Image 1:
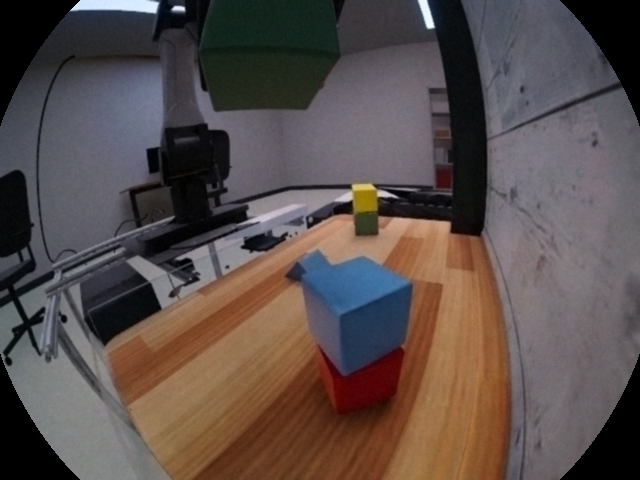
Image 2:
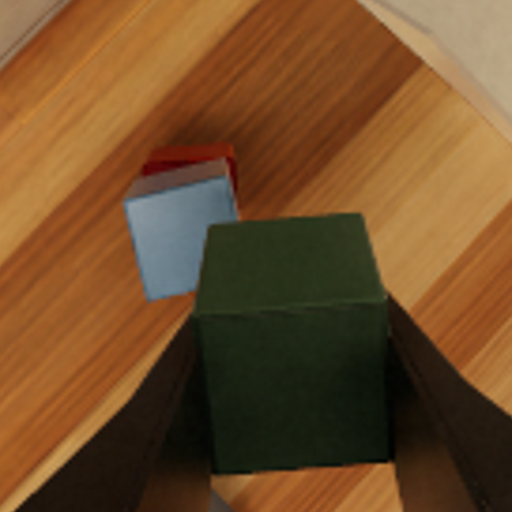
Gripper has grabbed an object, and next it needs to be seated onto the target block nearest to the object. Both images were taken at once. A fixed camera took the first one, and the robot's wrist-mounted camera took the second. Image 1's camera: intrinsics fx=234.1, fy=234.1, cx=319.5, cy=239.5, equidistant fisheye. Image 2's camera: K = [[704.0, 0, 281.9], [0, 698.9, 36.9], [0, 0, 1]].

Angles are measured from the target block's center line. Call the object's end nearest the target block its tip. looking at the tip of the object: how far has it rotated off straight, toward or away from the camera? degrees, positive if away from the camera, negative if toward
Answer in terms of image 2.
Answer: -12°
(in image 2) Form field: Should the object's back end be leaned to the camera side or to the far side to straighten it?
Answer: The back end should be leaned 12° to the camera side.
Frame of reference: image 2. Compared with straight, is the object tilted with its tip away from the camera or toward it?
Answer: It's tilted with its tip toward the camera.
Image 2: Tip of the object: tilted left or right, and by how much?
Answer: Right by 5°
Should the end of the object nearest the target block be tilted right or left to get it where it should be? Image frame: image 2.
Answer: left
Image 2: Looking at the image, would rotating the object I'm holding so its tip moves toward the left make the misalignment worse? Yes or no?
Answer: No
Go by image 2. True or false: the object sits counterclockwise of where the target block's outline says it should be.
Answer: False.
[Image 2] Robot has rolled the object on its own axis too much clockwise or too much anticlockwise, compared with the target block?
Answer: clockwise
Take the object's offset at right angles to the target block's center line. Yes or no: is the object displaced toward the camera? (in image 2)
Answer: Yes
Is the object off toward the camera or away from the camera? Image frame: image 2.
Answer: toward the camera
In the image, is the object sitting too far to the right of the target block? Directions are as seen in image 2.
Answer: Yes
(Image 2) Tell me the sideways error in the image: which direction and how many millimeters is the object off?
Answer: Right, 23 mm
